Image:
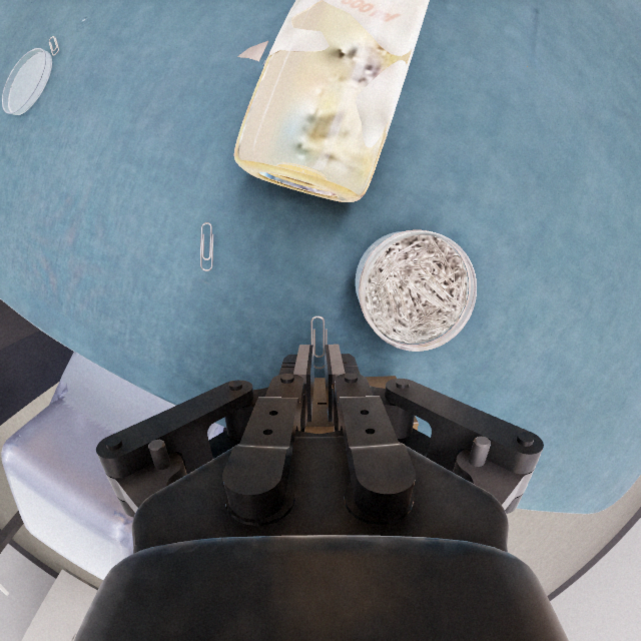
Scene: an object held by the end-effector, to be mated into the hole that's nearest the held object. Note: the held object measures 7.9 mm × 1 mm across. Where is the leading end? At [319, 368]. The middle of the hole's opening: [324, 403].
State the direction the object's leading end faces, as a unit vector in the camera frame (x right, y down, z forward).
[0.01, 0.94, 0.35]
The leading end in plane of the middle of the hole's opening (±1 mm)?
No
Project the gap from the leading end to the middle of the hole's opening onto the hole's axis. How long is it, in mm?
20.4 mm
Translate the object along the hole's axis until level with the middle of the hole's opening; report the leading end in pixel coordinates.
[320, 403]
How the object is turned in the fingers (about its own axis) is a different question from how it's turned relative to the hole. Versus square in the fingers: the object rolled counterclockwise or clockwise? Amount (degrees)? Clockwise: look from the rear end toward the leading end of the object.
Can't tell exactly from this view: somewhere between 19.0 degrees clockwise and 11.0 degrees counterclockwise. A closer look or another angle would help.
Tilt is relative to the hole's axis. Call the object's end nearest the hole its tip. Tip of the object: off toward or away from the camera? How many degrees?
Away, 4.2°
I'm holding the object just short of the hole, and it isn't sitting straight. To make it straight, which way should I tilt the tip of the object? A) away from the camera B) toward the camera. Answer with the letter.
B
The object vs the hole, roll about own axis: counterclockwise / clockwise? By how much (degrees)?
Hard to tell from this view: somewhere between 19.0 degrees clockwise and 11.0 degrees counterclockwise. A closer look or another angle would help.
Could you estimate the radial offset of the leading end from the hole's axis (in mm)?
2.6
